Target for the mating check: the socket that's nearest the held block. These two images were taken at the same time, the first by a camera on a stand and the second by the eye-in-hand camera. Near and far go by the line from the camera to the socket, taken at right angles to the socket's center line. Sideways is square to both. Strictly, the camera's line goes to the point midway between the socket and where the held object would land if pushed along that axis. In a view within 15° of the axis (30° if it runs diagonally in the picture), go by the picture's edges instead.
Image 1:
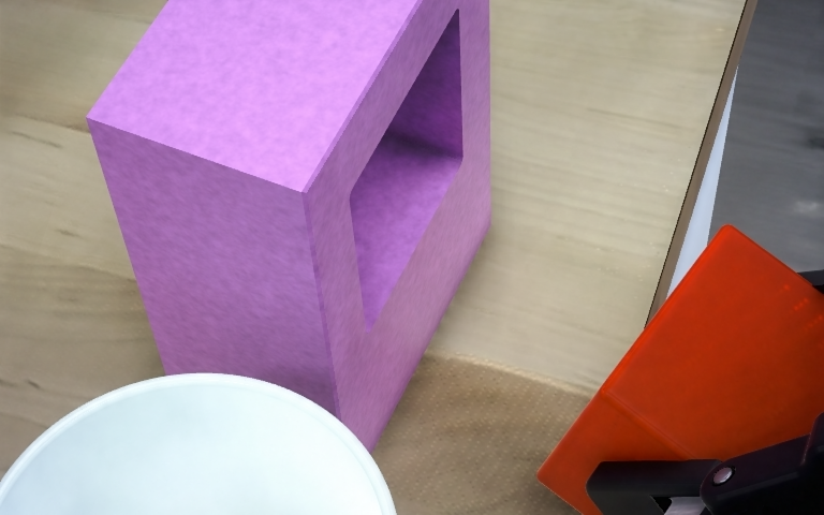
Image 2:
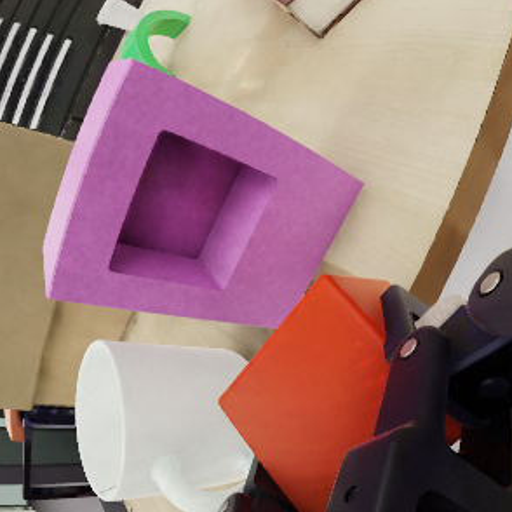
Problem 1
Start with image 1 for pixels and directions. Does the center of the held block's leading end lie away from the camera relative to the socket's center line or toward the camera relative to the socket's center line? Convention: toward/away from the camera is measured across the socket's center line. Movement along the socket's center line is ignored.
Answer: away
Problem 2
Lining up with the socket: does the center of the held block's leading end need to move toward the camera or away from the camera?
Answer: toward
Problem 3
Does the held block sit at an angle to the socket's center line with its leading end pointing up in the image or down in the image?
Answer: up
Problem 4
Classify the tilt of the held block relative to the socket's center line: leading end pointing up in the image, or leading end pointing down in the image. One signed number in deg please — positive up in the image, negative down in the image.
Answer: 17
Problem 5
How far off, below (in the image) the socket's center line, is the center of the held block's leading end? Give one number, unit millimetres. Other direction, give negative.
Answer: 21.1
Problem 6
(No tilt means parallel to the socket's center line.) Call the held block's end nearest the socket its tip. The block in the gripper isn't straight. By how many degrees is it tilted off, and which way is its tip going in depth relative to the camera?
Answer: 7°, tip toward the camera
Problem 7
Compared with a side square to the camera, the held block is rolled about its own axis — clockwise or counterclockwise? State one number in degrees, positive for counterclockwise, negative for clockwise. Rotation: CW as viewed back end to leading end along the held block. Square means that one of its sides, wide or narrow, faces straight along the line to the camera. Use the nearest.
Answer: -31
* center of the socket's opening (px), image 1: (411, 175)
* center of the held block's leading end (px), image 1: (625, 352)
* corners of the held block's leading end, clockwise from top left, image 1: (724, 217), (649, 322), (531, 479), (596, 387)
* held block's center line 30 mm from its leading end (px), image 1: (738, 434)
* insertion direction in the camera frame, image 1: [-0.91, -0.32, 0.27]
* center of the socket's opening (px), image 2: (195, 220)
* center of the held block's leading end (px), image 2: (308, 334)
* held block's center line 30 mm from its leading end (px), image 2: (369, 405)
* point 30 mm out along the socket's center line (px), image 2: (230, 255)
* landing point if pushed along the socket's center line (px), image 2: (231, 257)
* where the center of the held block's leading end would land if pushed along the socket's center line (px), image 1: (396, 270)
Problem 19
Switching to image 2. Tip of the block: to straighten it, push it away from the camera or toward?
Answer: Away
